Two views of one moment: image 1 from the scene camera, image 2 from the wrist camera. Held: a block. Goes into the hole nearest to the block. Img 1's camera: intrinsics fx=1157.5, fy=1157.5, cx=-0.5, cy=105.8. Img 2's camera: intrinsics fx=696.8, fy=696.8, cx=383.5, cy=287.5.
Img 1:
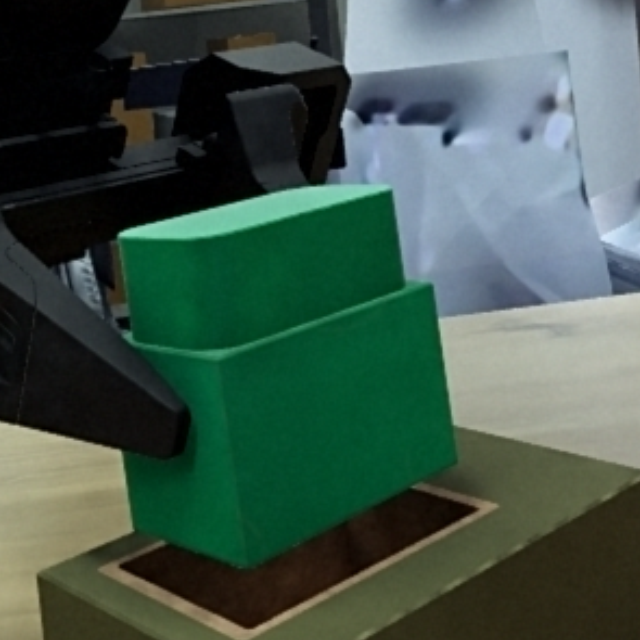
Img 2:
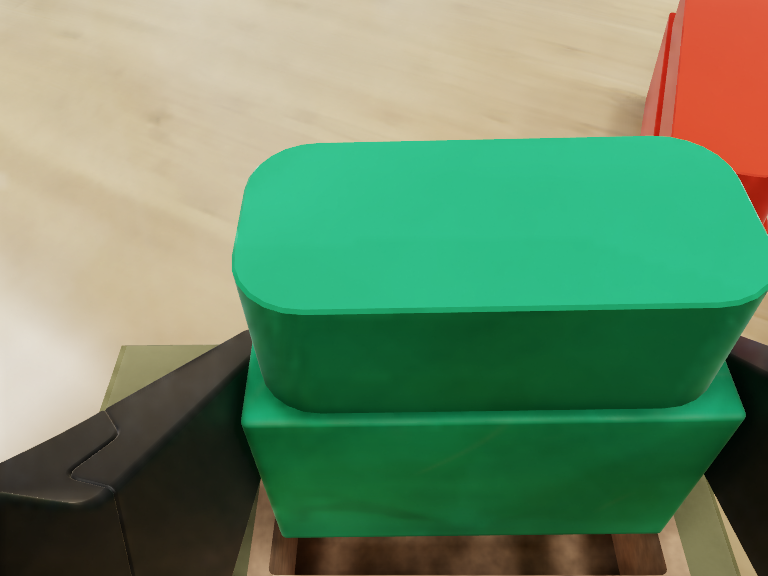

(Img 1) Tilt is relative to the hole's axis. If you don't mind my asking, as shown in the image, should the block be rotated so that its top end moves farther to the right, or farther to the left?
Its top end should move 2° farther to the right.
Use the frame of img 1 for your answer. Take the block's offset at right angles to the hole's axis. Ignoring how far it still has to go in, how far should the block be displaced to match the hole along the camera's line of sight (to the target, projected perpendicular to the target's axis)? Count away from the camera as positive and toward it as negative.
+1 mm
